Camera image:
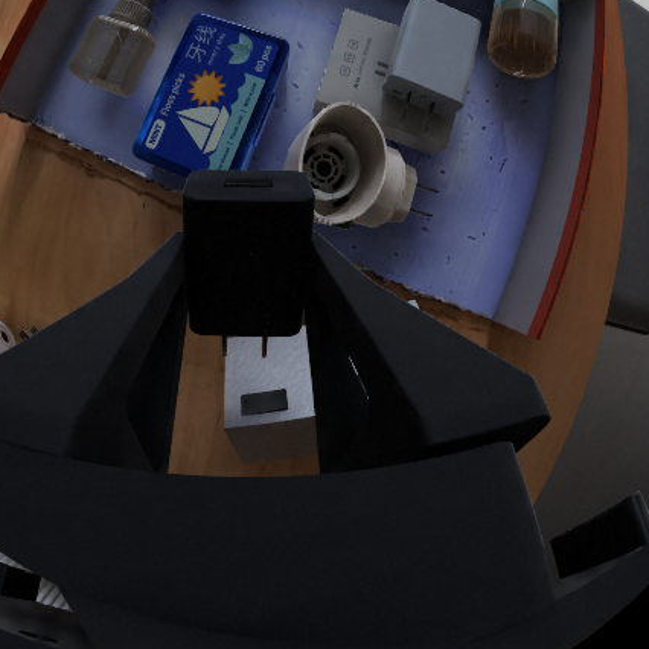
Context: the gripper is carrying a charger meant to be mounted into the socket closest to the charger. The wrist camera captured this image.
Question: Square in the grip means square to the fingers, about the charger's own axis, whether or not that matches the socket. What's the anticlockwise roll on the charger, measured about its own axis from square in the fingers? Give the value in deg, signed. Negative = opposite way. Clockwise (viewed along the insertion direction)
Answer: -1
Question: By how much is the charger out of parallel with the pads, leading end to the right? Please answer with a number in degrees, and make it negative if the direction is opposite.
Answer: 0
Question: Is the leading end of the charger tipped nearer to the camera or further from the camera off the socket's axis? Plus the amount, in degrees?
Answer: 3° nearer
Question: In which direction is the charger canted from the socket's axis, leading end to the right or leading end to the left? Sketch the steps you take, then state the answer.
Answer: Leading end at [244, 351]
50 mm back along its center line: [247, 216]
If it were straight, that would be at [204, 230]
The difference has a component of 46.6 px to the right
At about 3.88 px/mm, that's 46.6 / 3.88 = 12.0 mm
Its tail end leans asin(12.0 / 50) = 14° that way, so its leading end points to the left
Answer: left
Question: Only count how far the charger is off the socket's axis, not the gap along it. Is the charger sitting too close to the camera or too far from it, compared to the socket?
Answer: Too close
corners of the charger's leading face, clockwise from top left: [223, 344], [265, 345], [266, 358], [222, 357]
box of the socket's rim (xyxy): [240, 388, 288, 416]
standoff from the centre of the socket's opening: 36.5 mm
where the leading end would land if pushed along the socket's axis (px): [263, 406]
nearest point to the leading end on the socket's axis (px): [245, 347]
